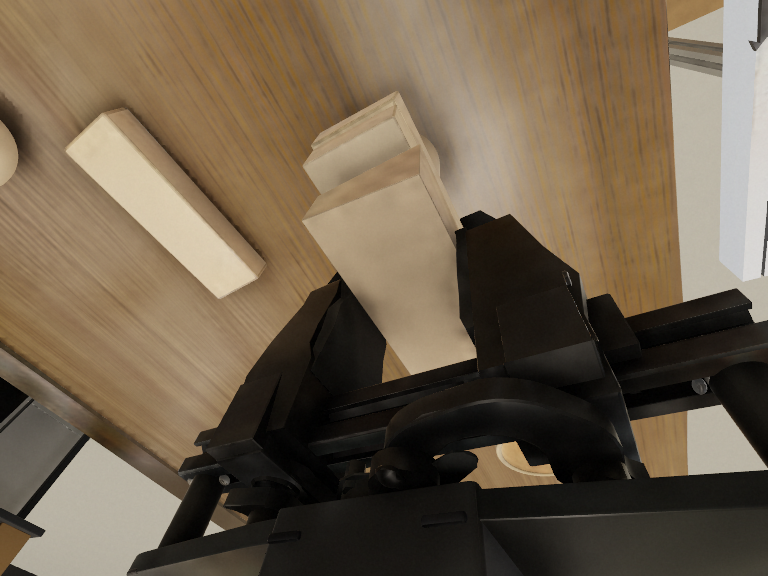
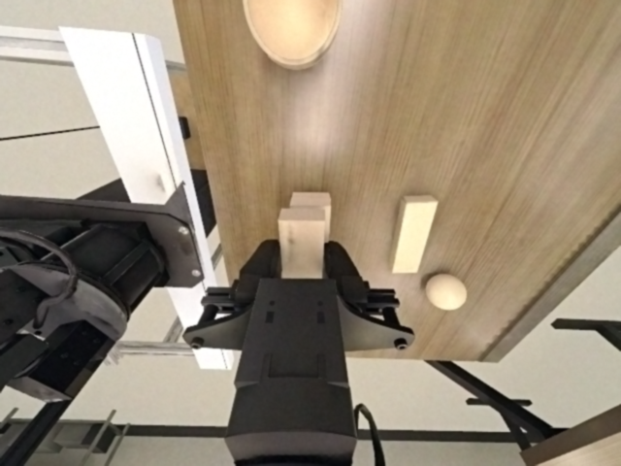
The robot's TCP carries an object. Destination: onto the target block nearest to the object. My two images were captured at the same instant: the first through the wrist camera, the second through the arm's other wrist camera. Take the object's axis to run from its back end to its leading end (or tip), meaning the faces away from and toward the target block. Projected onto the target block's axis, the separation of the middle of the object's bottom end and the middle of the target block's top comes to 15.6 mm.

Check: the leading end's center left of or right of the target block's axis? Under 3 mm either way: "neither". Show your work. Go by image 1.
Leading end at (420, 268), target block at (397, 231)
Gap along the axis ≈ 15.6 mm
Pushed straight on, it lands at (421, 240)
Its miss has a component of 25.2 px right
Scale that way ≈ 3.24 px/mm
Offset = 25.2 / 3.24 = 7.8 mm
Answer: right

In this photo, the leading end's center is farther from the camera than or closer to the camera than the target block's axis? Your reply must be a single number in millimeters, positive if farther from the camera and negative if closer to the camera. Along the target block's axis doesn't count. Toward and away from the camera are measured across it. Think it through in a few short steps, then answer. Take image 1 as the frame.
Image 1: leading end at (420, 268), target block at (397, 231)
Image 2: leading end at (302, 246), target block at (310, 240)
Let g be the gap along the axis, d the offset away from image 1's camera, and s the offset to the right in image 1
s ≈ 7.8 mm
In image 1 it looks 8.8 mm out along the axis: 0.47 g + 0.88 d - 0.06 s = 8.8
In image 2 it looks 4.0 mm out along the axis: 0.58 g - 0.68 d - 0.45 s = 4.0
Solving: g = 15.6 mm, d = 2.2 mm
Answer: 2.2

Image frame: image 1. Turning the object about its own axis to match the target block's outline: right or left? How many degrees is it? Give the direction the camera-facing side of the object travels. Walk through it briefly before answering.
Across its leading end, its midline runs from (375, 285) to (469, 249)
Matched to the target block, that would run from (376, 285) to (468, 248)
So it's rolled about 1° right
Answer: 1° left
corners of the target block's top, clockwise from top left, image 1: (299, 165), (393, 111), (481, 288), (400, 316)
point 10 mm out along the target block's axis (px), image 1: (394, 248)
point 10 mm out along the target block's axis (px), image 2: (310, 248)
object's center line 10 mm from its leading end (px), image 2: (302, 255)
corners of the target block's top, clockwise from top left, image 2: (289, 205), (331, 205), (327, 269), (292, 269)
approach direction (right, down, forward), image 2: [0.00, -0.55, 0.83]
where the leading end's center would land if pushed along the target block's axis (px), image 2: (303, 234)
